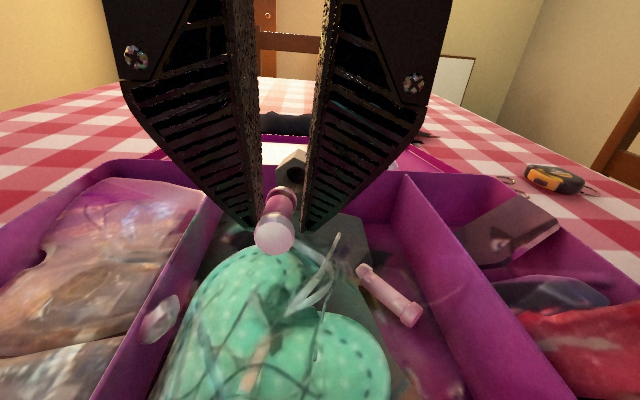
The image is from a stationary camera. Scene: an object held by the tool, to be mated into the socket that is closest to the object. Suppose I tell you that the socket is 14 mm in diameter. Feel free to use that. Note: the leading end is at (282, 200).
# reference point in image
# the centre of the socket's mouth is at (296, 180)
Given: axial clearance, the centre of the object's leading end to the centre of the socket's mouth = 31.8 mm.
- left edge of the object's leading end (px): (267, 200)
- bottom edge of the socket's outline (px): (296, 193)
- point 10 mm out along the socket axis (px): (294, 184)
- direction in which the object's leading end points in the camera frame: [-0.01, -0.30, 0.95]
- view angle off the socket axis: 13.3°
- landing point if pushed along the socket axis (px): (289, 182)

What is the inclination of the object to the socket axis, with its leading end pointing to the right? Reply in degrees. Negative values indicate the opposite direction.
-0.1

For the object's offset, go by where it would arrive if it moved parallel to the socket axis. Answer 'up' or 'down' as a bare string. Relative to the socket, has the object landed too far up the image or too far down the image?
down

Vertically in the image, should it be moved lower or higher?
Higher

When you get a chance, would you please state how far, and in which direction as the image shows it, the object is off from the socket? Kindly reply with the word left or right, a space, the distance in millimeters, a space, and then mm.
left 3.6 mm

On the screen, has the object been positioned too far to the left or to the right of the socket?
It has been positioned too far to the left.

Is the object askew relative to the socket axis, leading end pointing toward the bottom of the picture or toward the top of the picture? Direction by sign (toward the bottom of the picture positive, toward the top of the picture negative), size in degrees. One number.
-1.1
